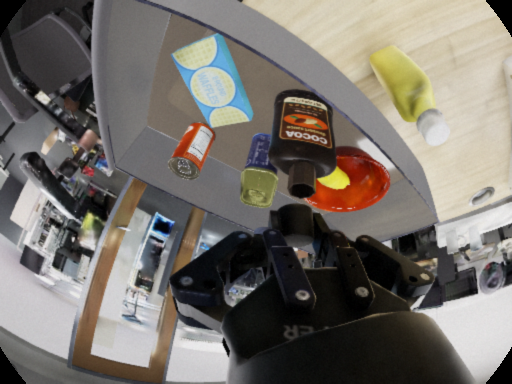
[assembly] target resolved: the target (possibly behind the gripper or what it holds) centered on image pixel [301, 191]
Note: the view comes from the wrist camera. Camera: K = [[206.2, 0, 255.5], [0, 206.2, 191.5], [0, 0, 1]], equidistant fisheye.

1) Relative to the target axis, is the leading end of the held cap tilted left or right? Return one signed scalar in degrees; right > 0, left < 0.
-7

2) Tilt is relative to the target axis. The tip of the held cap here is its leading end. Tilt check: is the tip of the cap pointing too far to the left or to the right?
left

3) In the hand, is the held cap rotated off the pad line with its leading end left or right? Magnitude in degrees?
0°

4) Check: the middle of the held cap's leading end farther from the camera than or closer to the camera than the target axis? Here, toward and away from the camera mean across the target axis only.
farther
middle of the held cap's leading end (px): (294, 212)
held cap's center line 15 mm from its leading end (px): (294, 228)
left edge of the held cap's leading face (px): (276, 212)
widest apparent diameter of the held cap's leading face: 36 px
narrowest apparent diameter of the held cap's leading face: 18 px
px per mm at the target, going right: 1.1
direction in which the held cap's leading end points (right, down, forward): [0.06, -0.82, 0.57]
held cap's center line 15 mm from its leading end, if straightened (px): (292, 228)
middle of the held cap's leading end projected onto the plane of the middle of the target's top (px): (296, 193)
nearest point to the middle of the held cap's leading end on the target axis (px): (300, 210)
